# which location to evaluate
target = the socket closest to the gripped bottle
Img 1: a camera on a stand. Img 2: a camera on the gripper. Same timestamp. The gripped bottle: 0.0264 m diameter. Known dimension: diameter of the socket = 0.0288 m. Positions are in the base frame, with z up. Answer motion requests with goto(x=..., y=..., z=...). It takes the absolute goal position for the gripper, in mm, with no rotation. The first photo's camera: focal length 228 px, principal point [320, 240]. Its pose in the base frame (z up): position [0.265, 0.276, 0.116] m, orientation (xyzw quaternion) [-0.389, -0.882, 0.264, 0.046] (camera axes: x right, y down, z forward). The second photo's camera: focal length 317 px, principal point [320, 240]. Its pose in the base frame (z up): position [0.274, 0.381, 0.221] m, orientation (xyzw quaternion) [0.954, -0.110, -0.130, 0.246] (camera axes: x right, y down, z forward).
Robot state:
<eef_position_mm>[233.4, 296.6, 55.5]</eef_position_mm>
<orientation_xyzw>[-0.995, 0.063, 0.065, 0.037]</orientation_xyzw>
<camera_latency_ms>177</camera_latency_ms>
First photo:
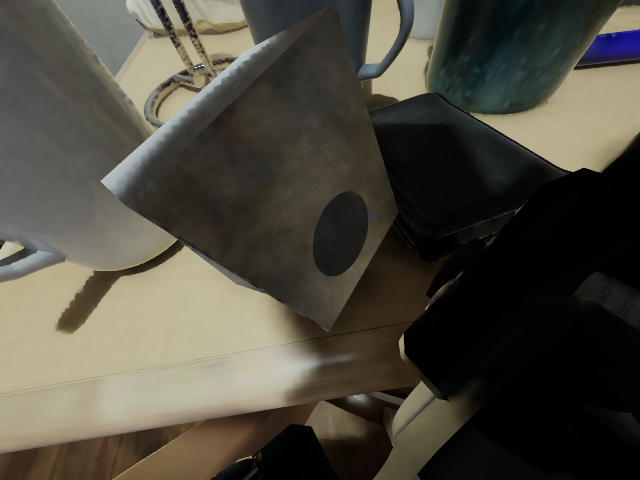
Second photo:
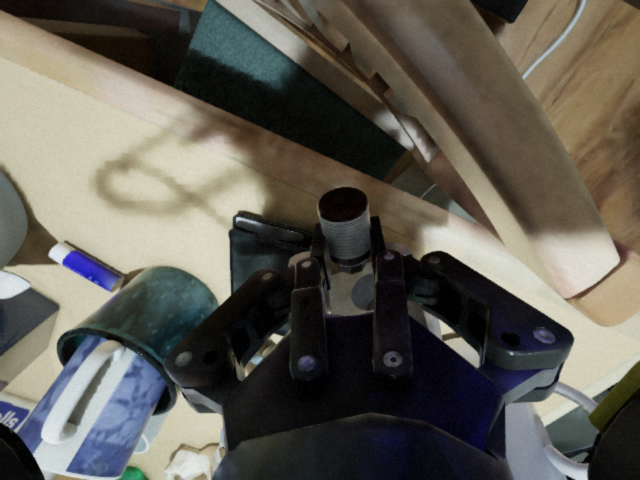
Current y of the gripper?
296.6
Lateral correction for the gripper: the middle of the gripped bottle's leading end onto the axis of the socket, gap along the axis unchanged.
goto(x=233.6, y=296.5, z=56.0)
